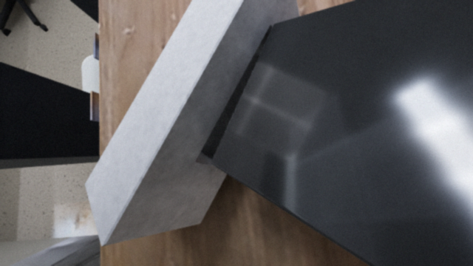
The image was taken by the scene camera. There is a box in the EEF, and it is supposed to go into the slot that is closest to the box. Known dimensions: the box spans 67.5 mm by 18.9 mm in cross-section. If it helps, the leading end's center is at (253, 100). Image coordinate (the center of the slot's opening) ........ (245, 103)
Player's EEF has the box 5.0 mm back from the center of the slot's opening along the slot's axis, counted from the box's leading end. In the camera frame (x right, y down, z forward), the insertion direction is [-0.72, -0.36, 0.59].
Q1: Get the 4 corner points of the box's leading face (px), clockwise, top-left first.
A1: (271, 23), (287, 53), (236, 170), (208, 162)
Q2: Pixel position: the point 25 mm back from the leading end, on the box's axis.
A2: (305, 106)
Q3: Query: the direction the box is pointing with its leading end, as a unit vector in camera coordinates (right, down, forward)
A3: [-0.69, -0.23, 0.69]
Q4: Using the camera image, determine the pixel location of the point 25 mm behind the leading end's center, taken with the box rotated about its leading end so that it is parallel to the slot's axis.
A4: (305, 116)
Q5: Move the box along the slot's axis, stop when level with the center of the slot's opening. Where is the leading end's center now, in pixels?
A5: (245, 98)
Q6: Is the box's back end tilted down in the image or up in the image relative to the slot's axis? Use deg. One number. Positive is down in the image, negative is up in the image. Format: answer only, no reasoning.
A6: -7
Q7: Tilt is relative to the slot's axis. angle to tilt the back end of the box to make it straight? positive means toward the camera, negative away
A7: -6°
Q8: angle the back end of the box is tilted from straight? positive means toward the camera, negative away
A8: +6°
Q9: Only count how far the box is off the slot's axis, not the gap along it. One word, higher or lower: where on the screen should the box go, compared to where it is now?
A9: lower
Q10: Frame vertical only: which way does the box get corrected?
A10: Toward the bottom
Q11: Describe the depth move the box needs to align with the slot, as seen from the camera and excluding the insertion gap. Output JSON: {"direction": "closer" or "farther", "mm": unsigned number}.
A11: {"direction": "farther", "mm": 1}
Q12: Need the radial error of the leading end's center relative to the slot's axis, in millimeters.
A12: 3
